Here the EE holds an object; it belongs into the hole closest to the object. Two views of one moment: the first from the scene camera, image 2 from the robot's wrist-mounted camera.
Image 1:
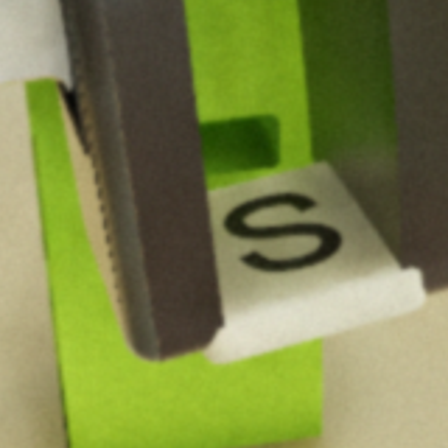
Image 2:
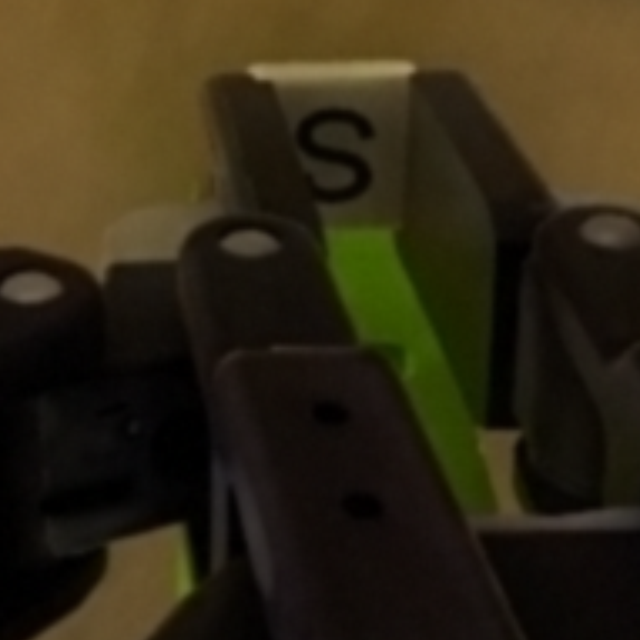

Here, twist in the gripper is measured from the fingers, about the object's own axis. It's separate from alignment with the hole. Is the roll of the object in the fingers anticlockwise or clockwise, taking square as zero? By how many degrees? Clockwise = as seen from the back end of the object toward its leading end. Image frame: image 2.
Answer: 1° anticlockwise

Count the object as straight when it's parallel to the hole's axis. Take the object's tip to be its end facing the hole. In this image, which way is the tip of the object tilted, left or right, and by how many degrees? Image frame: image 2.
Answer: Right, 5 degrees

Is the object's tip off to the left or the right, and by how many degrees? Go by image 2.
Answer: The right, 5°

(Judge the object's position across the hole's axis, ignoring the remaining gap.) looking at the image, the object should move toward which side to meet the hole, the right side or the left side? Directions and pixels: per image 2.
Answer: the right side

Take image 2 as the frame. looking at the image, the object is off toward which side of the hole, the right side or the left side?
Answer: the left side

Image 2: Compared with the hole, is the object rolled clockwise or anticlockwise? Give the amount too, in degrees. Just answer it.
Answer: 6° anticlockwise

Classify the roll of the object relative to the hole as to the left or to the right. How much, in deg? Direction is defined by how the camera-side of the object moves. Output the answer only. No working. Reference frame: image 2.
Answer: 6° right

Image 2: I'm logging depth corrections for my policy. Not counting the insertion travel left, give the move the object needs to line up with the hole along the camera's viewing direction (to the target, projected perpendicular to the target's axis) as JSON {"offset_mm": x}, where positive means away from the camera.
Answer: {"offset_mm": 6.3}

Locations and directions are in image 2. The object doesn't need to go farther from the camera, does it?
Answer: Yes, it does.
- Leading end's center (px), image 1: (251, 198)
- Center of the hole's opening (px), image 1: (184, 151)
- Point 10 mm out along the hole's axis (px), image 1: (201, 199)
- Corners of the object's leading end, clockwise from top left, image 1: (147, 202), (346, 150), (350, 193), (156, 245)
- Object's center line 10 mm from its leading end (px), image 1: (285, 257)
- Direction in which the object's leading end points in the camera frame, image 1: [-0.23, -0.48, 0.84]
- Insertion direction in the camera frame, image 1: [-0.15, -0.49, 0.86]
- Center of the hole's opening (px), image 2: (326, 352)
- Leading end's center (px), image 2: (326, 223)
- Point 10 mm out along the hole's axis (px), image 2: (336, 279)
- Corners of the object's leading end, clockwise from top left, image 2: (239, 215), (405, 211), (415, 232), (245, 236)
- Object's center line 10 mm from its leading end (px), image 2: (330, 142)
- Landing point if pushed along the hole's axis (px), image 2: (304, 378)
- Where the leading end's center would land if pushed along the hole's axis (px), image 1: (210, 98)
